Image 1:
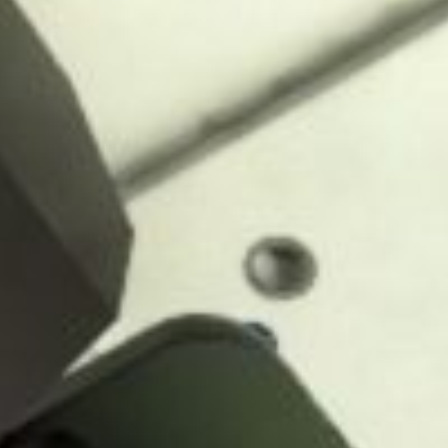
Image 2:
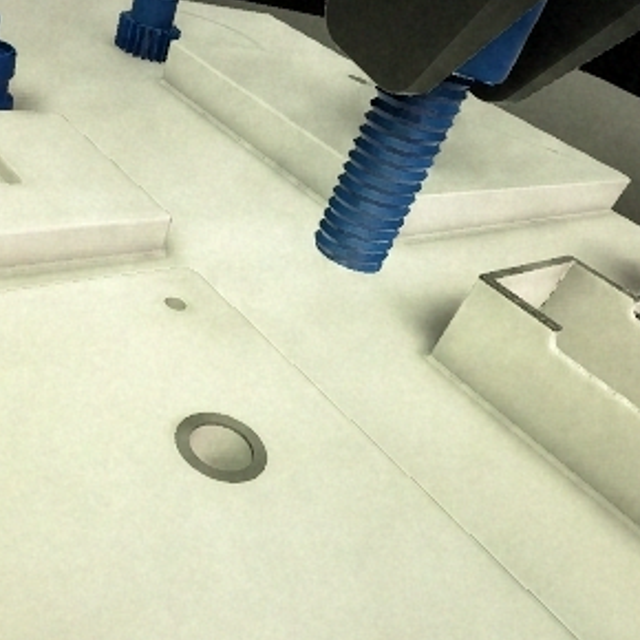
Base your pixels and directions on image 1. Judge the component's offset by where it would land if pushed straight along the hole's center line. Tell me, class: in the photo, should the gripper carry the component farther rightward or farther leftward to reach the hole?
It should carry it farther rightward.
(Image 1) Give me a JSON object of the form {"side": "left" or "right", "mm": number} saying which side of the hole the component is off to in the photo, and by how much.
{"side": "left", "mm": 2.0}
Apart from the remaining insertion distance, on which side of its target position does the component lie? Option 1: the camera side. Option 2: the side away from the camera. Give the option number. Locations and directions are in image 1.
1
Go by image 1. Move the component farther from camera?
Yes
